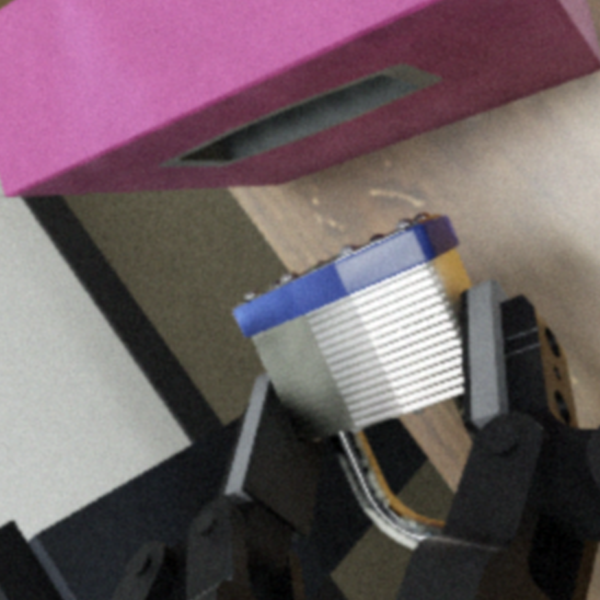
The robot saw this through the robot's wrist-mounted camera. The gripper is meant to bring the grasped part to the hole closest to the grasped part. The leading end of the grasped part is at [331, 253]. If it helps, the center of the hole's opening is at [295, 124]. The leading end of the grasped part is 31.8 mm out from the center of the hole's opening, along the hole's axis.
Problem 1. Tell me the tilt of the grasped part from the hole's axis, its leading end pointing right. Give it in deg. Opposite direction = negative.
-9
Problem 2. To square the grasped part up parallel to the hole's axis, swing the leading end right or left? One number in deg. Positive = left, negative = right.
-9
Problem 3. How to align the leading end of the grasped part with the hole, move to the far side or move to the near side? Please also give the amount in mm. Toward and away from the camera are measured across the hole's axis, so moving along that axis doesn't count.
Can't tell exactly from this view: probably between 4.0 mm to the near side and 6.0 mm to the far side. A closer look or another angle would help.
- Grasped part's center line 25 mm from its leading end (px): [375, 351]
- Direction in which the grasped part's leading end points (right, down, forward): [-0.41, -0.91, -0.02]
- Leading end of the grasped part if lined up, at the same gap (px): [330, 254]
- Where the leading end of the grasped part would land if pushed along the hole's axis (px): [295, 119]
